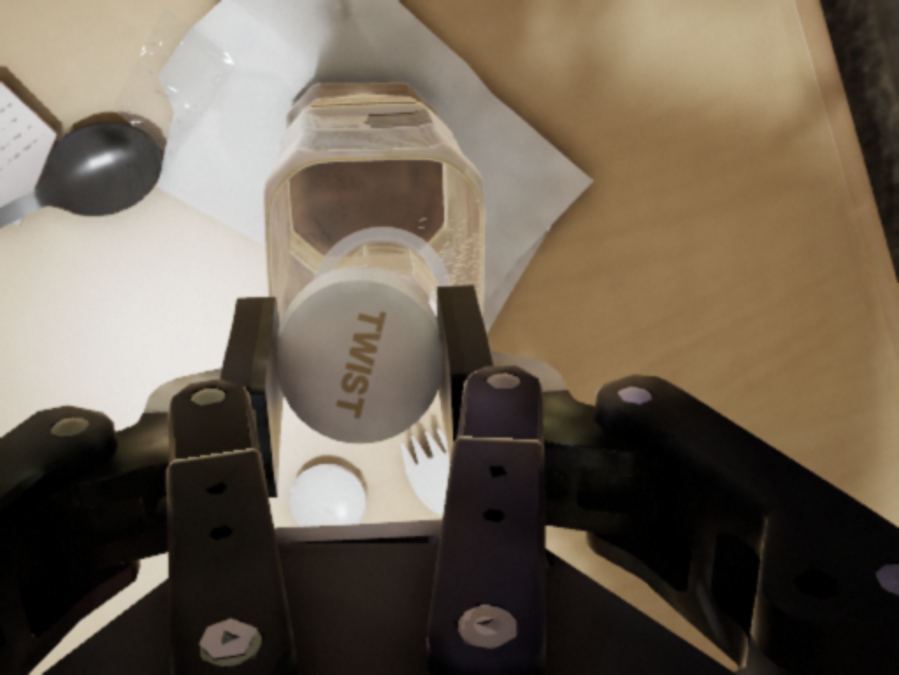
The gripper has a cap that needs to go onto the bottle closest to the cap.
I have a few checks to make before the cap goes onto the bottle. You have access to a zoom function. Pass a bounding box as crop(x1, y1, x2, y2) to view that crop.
crop(220, 170, 480, 430)
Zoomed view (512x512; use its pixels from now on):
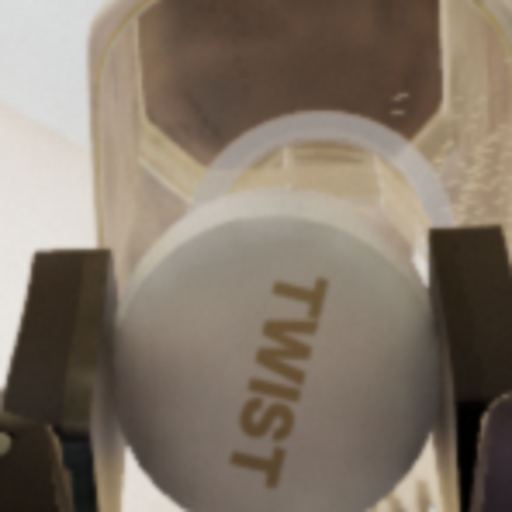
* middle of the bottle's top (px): [328, 300]
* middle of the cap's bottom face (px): [276, 347]
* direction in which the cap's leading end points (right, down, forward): [-0.09, -0.11, 0.99]
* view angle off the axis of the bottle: 19°
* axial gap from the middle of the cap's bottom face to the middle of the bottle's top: 20.9 mm
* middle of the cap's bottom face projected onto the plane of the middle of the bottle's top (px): [272, 280]

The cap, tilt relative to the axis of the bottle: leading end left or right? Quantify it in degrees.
0°

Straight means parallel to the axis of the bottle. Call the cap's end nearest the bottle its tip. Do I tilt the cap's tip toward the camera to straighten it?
Yes.

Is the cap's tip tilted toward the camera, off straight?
No.

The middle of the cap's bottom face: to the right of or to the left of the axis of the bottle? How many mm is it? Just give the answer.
left, 5.9 mm

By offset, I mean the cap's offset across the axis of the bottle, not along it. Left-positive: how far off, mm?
5.9 mm

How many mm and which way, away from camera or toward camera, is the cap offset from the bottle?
2.9 mm toward the camera.
